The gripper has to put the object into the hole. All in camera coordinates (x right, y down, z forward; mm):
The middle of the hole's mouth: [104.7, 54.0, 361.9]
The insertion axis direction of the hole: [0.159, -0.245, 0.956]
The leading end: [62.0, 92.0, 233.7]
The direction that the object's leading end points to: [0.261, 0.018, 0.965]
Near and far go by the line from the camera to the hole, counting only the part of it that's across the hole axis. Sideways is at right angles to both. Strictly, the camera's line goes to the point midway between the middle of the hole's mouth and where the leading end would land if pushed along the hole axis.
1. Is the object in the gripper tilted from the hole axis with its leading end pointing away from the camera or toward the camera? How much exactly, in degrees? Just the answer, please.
16.1° away
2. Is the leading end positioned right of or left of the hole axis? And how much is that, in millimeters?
21 mm left
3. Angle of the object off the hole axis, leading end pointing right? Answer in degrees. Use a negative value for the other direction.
2.2
